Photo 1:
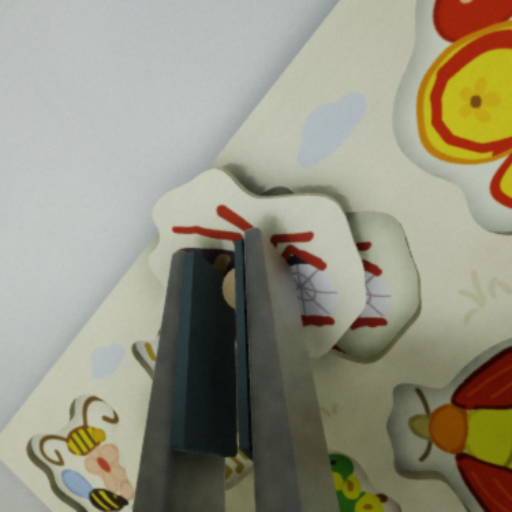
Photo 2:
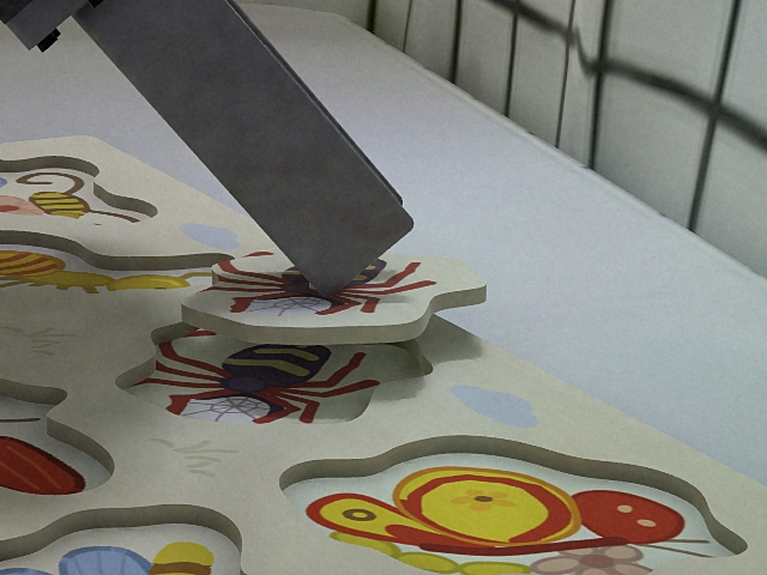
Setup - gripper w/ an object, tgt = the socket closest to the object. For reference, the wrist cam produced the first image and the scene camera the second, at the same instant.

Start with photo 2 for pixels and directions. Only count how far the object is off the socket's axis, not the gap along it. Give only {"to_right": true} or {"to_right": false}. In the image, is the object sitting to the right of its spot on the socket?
{"to_right": true}
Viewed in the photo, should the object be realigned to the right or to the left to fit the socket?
Left
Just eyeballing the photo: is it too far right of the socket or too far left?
It's too far right.
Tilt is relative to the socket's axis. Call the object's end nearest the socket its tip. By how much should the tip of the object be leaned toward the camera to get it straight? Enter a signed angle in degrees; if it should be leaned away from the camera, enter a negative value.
-3°
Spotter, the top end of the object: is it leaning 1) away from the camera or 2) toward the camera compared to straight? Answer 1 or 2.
1
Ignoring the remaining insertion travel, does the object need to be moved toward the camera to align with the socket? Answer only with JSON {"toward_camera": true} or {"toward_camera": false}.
{"toward_camera": true}
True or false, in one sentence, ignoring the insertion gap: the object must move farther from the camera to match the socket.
False, it must not move farther from the camera.
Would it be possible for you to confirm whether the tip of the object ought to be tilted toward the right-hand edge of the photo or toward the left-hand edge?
It ought to be tilted toward the left-hand edge.
